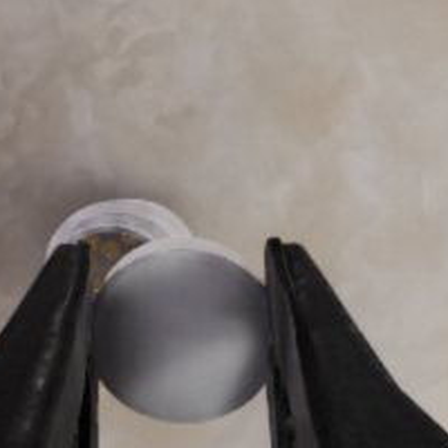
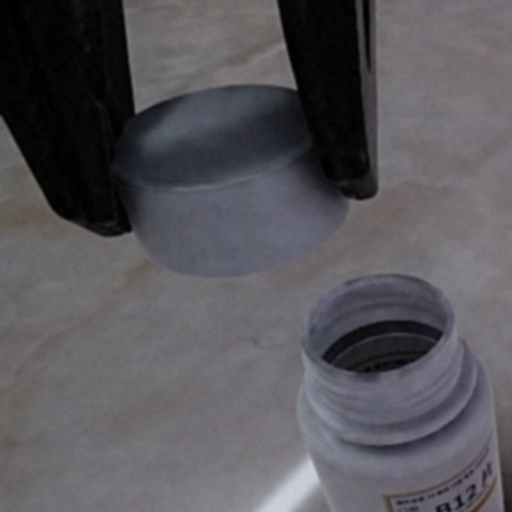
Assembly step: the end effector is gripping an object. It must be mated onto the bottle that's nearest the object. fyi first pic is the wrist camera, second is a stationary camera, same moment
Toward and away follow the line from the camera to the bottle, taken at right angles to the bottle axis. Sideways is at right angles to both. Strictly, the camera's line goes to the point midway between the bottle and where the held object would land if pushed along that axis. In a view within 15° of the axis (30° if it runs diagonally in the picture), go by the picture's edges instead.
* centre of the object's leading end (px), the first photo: (183, 319)
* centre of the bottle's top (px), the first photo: (110, 285)
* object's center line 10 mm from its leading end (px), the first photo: (183, 335)
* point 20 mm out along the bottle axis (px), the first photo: (95, 301)
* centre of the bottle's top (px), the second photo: (377, 322)
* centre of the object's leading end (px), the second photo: (247, 217)
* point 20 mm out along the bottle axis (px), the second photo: (352, 217)
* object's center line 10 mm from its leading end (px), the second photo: (224, 150)
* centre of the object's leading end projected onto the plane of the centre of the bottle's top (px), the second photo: (285, 325)
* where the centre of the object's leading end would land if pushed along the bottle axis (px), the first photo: (184, 300)
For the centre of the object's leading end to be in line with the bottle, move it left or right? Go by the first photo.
left
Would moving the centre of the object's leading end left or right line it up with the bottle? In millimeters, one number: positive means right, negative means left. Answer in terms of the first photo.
-14.3
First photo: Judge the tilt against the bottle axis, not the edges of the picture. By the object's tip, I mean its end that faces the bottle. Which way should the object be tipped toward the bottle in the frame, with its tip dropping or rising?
dropping
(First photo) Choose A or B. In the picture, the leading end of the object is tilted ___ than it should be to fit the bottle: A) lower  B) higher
B
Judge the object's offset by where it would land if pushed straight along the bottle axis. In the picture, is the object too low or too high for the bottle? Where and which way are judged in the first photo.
It's too low in the picture.
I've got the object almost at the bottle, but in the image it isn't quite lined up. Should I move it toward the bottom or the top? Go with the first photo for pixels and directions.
top
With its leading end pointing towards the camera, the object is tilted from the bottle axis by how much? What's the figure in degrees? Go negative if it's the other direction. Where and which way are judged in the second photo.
4
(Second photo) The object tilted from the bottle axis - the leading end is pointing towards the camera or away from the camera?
towards
